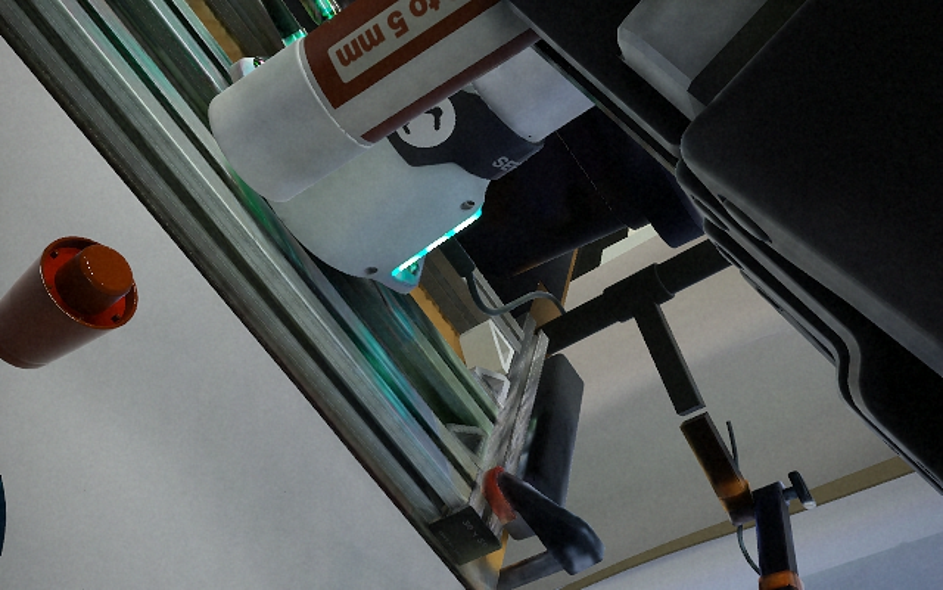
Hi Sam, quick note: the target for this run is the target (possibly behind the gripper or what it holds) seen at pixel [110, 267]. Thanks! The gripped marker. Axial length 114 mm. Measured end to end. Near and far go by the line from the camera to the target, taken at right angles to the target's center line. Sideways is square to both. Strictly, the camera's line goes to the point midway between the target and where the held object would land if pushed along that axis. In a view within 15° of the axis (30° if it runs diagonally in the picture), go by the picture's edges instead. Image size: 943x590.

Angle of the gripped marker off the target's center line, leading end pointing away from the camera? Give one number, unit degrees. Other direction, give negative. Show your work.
If it were straight, the gripped marker would be seen about 59° from end-on
It's seen about 65° from end-on
Its tail end leans 65 - 59 = 6° away from the camera, so its leading end points toward the camera
Final answer: -6
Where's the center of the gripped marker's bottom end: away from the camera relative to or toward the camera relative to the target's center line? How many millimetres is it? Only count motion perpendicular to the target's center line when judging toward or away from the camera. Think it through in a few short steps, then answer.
Leading end at x=252, y=150, target at x=110, y=267
Gap along the axis ≈ 41.4 mm
Pushed straight on, it lands at x=88, y=278
Its miss has a component of 22.9 px toward the camera
Scale that way ≈ 4.2 px/mm
Offset = 22.9 / 4.2 = 5.5 mm
Final answer: 5.5 mm toward
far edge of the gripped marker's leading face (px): x=270, y=134
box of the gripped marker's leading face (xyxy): [207, 96, 292, 203]
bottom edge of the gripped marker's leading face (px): x=288, y=199
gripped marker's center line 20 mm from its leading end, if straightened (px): x=348, y=74
